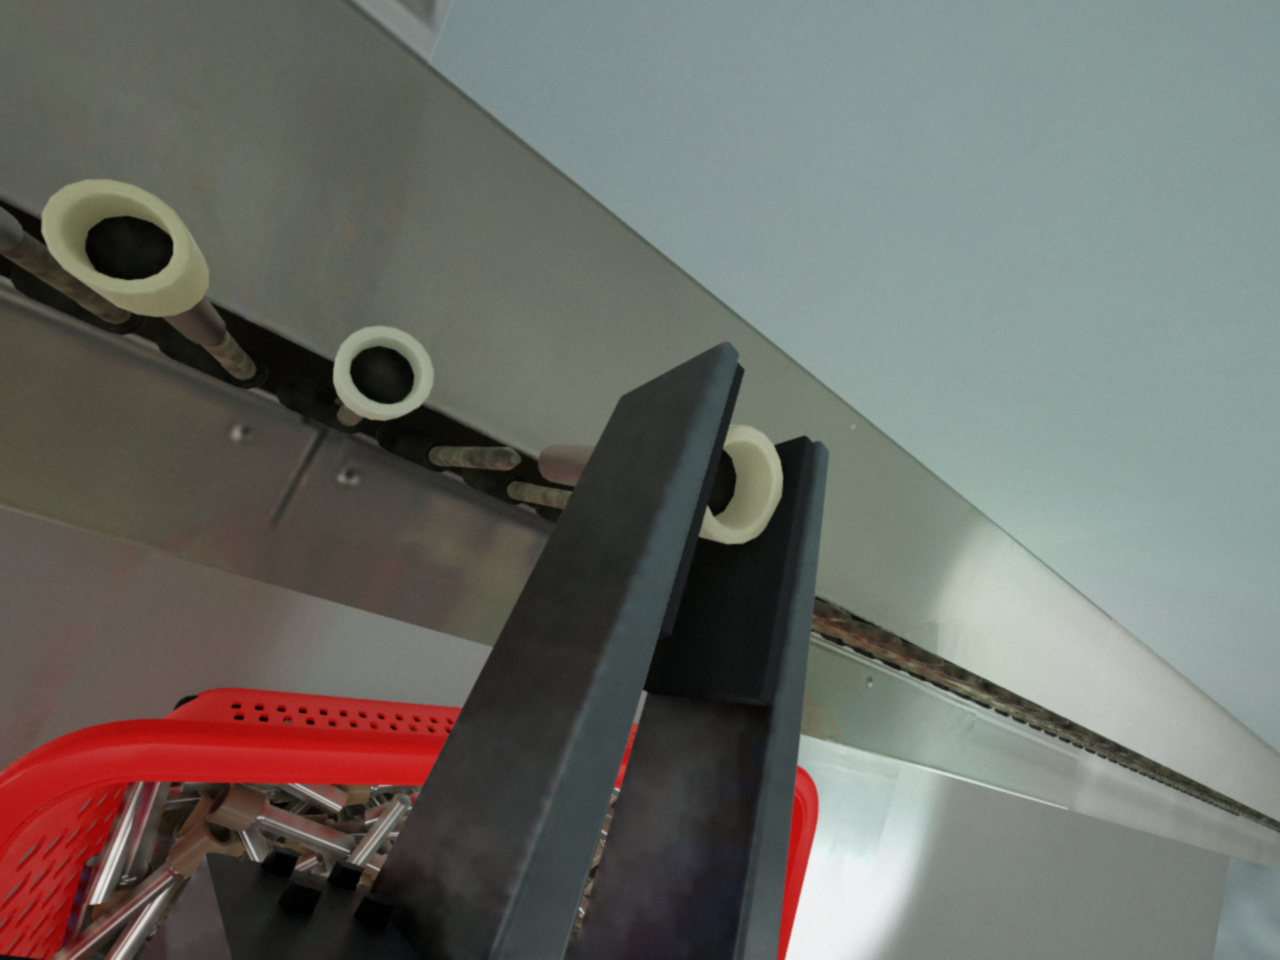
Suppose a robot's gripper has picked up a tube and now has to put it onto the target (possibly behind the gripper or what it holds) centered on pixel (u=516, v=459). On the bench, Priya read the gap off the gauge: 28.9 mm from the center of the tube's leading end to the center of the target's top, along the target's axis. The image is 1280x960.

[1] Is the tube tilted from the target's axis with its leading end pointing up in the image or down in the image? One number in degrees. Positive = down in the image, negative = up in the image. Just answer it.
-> -1
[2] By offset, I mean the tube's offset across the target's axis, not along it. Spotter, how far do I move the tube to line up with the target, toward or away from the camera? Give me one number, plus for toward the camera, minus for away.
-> +4 mm
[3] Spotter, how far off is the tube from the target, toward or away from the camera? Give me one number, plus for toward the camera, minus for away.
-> -4 mm
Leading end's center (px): (556, 463)
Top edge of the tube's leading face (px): (557, 444)
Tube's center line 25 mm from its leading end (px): (590, 467)
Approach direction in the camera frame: [-0.51, -0.05, 0.86]
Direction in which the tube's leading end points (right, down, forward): [-0.52, -0.07, 0.85]
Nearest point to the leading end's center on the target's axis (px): (545, 460)
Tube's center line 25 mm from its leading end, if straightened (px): (590, 465)
